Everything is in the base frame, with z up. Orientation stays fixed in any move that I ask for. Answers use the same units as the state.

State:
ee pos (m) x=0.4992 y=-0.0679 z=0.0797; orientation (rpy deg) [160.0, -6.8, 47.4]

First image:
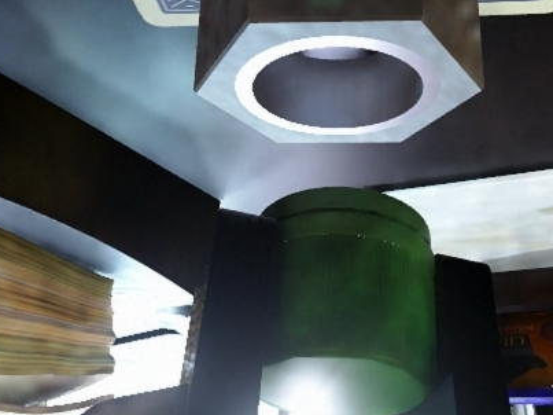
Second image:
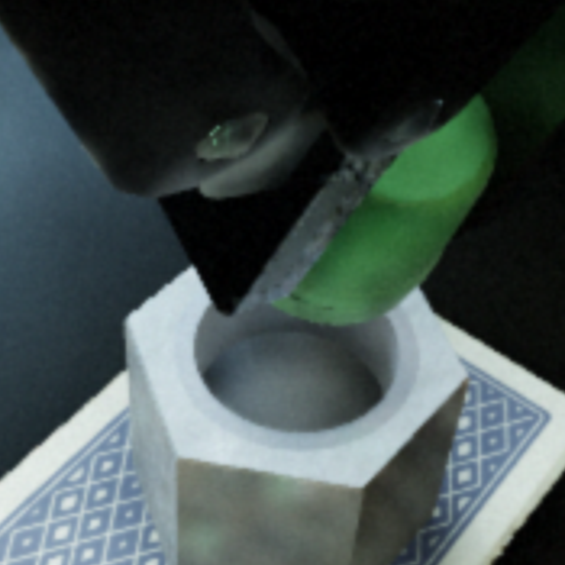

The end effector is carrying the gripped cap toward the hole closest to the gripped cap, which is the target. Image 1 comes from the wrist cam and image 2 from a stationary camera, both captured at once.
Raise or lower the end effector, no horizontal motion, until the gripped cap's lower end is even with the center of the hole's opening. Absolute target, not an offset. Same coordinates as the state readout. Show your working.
Now at x=0.4992 y=-0.0679 z=0.0797
Move by x=0.0000 y=0.0000 z=-0.0242
x: 0.4992 + 0.0000 = 0.4992
y: -0.0679 + 0.0000 = -0.0679
z: 0.0797 - 0.0242 = 0.0555
Answer: x=0.4992 y=-0.0679 z=0.0555

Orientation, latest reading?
[160.0, -6.8, 47.4]
